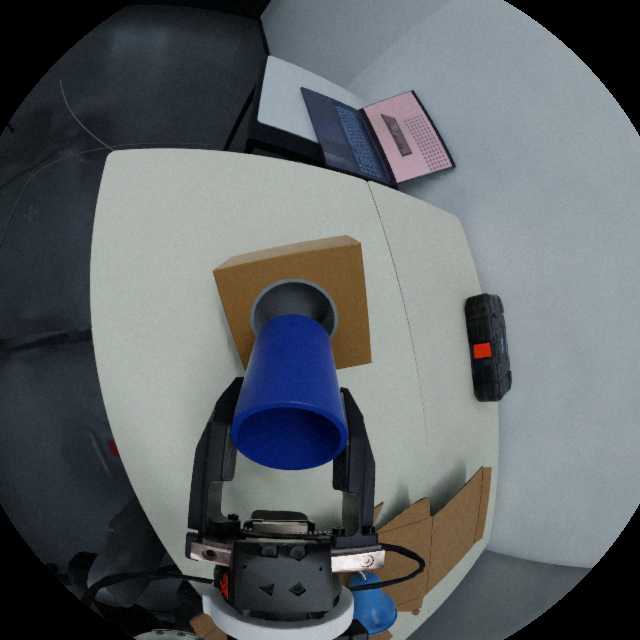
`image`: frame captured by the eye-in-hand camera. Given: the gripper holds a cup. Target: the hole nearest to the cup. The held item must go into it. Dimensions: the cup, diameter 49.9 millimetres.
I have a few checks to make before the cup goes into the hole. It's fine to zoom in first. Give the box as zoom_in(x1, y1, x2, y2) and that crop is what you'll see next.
zoom_in(190, 240, 420, 470)
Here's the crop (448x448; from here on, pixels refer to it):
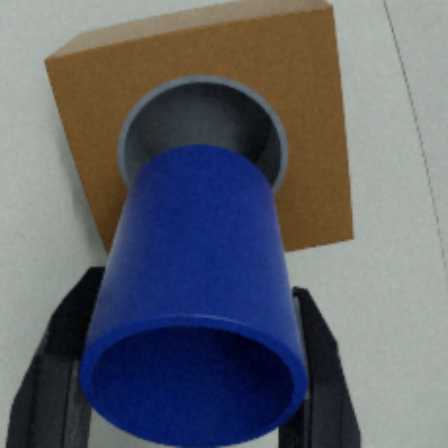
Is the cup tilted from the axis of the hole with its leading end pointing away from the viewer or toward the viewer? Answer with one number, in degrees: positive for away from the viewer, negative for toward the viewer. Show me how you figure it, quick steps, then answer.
Leading end at (200, 211)
50 mm back along its center line: (195, 318)
If it were straight, that would be at (198, 313)
The difference has a component of 5.1 px away from the viewer
At about 2.87 px/mm, that's 5.1 / 2.87 = 1.8 mm
Its back end leans asin(1.8 / 50) = 2° that way, so its leading end points toward the viewer
Answer: -2
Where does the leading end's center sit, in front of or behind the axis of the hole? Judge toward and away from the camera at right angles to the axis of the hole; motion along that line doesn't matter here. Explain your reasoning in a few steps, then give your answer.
Leading end at (200, 211), hole at (202, 158)
Gap along the axis ≈ 9.6 mm
Pushed straight in, it lands at (201, 197)
Its miss has a component of 39.0 px away from the viewer
Scale that way ≈ 2.58 px/mm
Offset = 39.0 / 2.58 = 15.1 mm
Answer: behind
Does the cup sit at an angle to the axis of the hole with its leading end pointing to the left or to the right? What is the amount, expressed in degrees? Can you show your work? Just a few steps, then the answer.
Leading end at (200, 211)
50 mm back along its center line: (195, 318)
If it were straight, that would be at (198, 313)
The difference has a component of 3.2 px to the left
At about 3.97 px/mm, that's 3.2 / 3.97 = 0.8 mm
Its back end leans asin(0.8 / 50) = 1° that way, so its leading end points to the right
Answer: right, 1°
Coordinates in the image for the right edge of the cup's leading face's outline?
(274, 214)
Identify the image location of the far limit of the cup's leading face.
(199, 269)
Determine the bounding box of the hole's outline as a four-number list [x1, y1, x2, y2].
[124, 82, 281, 225]
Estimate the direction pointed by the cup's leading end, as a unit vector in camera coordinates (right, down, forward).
[-0.06, -0.45, 0.89]
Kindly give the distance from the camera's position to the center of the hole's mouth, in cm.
16.8 cm
